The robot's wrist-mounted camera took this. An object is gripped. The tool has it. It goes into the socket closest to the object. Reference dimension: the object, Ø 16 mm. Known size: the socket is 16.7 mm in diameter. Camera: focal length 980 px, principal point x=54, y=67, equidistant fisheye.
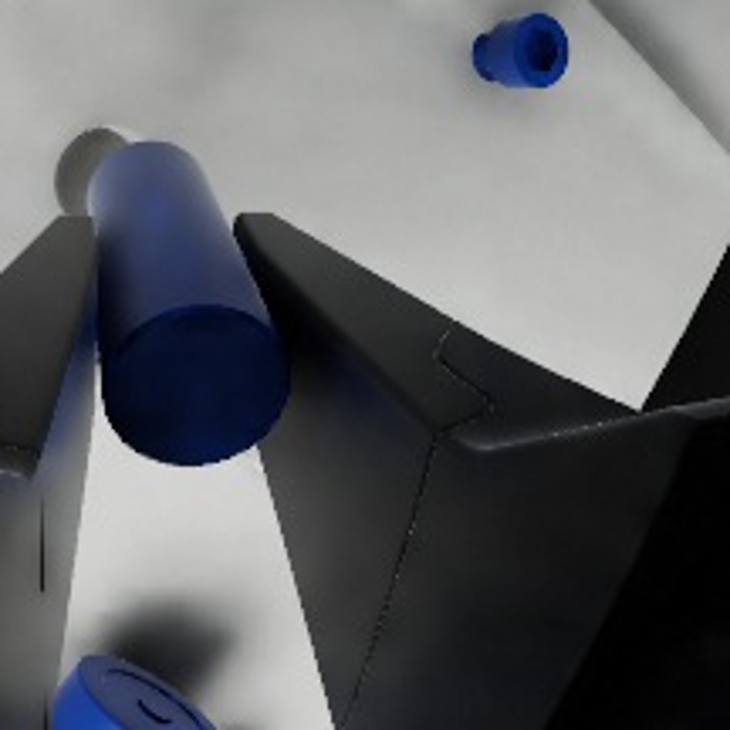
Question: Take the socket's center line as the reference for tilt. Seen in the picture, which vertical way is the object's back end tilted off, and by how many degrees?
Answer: Down, 15°
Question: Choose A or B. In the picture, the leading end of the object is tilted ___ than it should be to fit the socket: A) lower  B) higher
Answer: B
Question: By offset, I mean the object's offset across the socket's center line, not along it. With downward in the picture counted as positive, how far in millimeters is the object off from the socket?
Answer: +0.8 mm
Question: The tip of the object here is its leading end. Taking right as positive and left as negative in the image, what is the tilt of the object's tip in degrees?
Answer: 9°
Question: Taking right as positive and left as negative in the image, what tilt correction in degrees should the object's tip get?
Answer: -9°
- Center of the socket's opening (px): x=109, y=180
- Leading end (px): x=148, y=198
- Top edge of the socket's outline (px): x=109, y=125
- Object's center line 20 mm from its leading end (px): x=164, y=258
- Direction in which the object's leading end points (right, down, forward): [0.01, -0.20, 0.98]
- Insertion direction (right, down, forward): [-0.15, 0.05, 0.99]
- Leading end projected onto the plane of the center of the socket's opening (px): x=109, y=186
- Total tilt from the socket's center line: 17 deg
